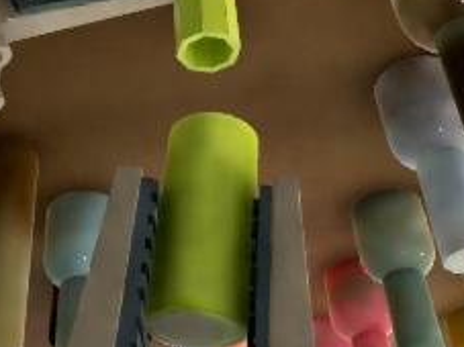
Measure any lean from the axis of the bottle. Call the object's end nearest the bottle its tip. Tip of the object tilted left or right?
Right
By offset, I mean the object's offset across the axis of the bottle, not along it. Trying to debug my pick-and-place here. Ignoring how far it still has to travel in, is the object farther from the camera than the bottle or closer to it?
Farther
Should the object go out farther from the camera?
No
